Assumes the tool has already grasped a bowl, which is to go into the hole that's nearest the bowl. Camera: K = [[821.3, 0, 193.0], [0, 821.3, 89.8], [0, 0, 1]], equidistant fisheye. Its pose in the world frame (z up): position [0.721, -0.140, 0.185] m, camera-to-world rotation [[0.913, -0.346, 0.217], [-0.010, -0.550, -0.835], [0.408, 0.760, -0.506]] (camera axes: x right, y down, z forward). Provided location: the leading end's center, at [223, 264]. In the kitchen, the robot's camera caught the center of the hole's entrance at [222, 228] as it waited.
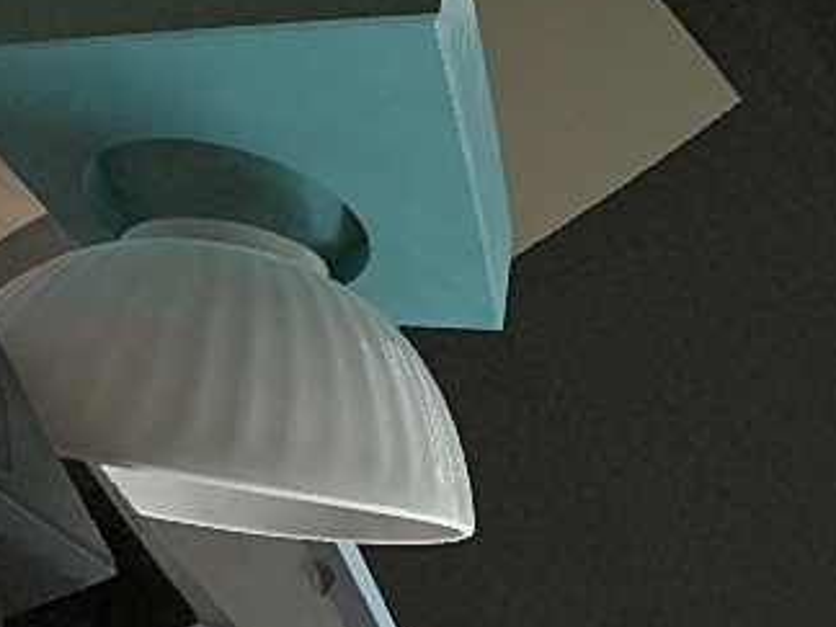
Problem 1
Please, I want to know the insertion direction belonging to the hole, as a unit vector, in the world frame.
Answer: [0.65, -0.07, -0.76]

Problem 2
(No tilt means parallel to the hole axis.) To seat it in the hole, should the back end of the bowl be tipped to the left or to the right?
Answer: left

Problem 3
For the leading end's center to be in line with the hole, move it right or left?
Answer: left

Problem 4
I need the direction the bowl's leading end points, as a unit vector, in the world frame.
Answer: [0.56, 0.00, -0.83]

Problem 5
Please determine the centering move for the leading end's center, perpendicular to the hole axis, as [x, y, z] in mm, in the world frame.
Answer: [-1.7, 4.4, -1.9]

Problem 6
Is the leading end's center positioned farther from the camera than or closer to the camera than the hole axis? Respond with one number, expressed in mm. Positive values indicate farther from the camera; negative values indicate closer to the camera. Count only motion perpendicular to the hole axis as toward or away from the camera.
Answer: +4.1

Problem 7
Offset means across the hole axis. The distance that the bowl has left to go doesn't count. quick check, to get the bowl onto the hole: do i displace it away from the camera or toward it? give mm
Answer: toward the camera, 4.1 mm

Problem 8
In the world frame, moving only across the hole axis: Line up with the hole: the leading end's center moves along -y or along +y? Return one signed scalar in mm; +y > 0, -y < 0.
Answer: +4.4

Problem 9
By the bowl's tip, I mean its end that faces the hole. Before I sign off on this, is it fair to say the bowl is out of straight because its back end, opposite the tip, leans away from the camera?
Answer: Yes

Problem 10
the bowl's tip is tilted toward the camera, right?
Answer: yes

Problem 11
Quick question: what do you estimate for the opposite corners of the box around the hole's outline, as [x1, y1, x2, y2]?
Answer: [81, 138, 370, 296]

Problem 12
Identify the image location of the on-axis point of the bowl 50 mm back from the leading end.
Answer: [189, 447]

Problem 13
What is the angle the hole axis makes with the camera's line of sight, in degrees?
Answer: 63 degrees

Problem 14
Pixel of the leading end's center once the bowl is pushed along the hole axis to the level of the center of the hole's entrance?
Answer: [231, 238]

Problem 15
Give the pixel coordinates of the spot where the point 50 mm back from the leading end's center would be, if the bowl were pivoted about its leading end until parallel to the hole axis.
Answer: [168, 440]
